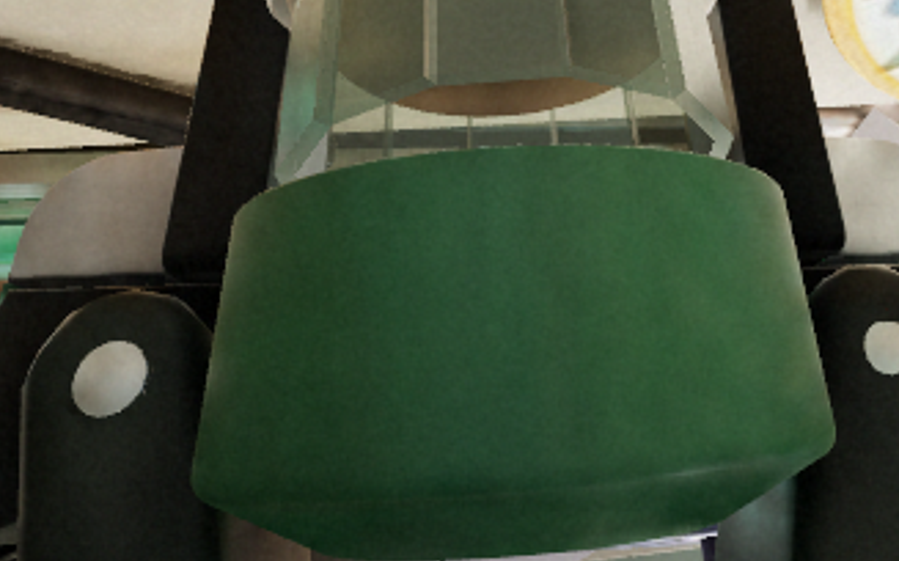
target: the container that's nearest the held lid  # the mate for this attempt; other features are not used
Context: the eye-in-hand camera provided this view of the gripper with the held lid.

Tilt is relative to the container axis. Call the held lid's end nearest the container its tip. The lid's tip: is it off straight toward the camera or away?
Toward, by 8°.
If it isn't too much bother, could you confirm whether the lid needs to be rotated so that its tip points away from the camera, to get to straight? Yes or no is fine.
Yes
